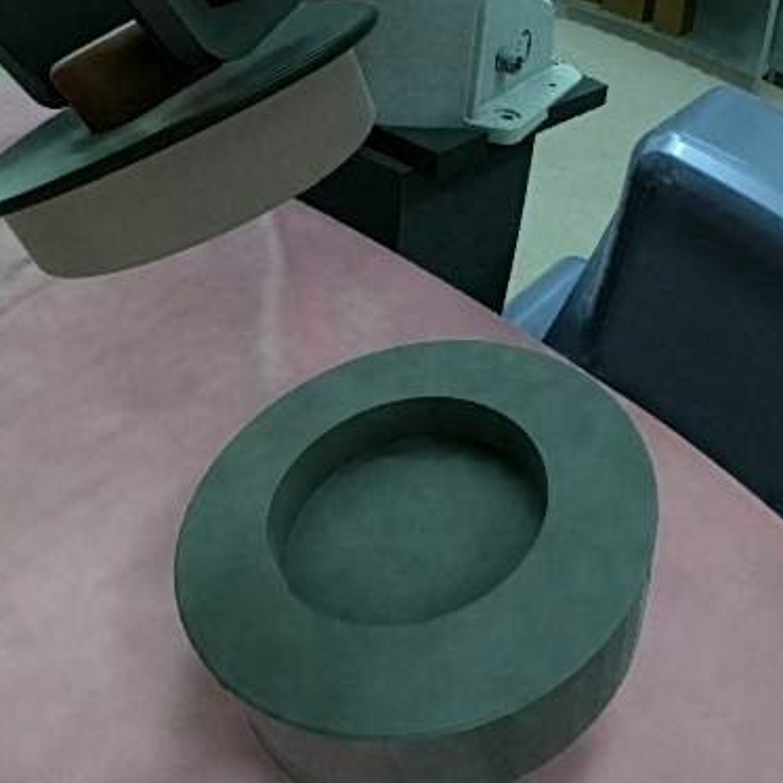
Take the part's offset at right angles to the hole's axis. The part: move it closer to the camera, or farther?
Farther
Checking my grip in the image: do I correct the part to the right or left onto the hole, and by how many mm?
Right, 10.3 mm
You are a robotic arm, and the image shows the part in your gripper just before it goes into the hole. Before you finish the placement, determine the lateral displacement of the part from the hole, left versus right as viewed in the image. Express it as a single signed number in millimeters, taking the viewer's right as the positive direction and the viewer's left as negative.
-10.3 mm
